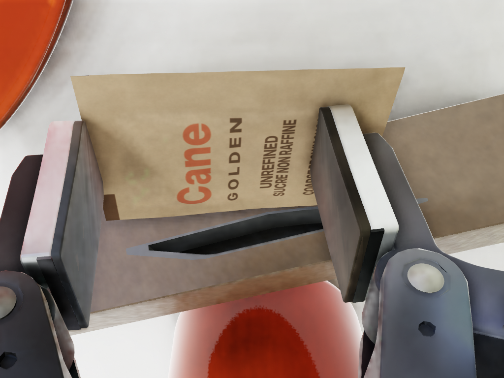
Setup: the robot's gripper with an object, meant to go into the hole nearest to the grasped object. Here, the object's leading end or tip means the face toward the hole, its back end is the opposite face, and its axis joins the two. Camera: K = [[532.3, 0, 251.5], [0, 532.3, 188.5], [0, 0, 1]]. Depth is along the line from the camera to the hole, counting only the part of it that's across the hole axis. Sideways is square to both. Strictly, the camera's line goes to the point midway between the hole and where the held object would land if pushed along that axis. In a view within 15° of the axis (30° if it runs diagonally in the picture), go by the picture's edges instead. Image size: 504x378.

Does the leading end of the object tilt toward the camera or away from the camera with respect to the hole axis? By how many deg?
toward, 11°
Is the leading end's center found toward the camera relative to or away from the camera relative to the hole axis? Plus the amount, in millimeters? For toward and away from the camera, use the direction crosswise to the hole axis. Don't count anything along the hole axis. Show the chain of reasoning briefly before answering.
Leading end at (237, 210), hole at (272, 226)
Gap along the axis ≈ 12.4 mm
Pushed straight in, it lands at (246, 227)
Its miss has a component of 10.7 px away from the camera
Scale that way ≈ 3.44 px/mm
Offset = 10.7 / 3.44 = 3.1 mm
Answer: away, 3.1 mm
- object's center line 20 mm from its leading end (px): (239, 154)
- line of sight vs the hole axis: 22°
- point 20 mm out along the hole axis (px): (260, 197)
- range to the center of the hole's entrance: 14.4 cm
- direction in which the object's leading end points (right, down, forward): [-0.05, 0.66, 0.75]
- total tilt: 21°
